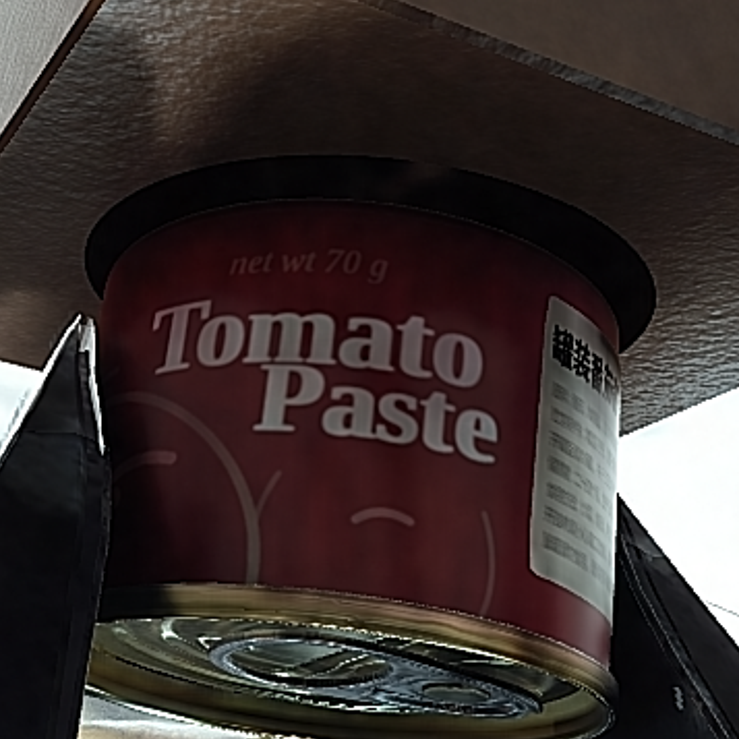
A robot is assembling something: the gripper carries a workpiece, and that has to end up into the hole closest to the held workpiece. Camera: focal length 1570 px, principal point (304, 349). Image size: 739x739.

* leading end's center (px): (360, 318)
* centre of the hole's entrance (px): (366, 297)
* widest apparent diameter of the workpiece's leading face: 515 px
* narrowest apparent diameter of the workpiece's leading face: 216 px
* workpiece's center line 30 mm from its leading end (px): (329, 605)
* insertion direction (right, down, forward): [0.09, -0.92, 0.38]
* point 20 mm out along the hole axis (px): (350, 487)
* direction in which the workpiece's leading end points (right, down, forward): [0.11, -0.91, 0.40]
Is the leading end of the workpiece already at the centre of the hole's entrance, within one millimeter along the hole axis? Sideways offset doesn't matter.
yes
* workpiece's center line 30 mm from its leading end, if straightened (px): (334, 606)
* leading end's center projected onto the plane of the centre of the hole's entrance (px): (361, 311)
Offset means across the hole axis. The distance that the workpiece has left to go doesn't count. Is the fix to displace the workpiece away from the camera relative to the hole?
No
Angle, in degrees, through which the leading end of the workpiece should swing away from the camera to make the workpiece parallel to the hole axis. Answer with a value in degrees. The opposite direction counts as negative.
-1
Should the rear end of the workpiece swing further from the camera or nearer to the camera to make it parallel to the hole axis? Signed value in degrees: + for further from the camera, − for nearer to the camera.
1
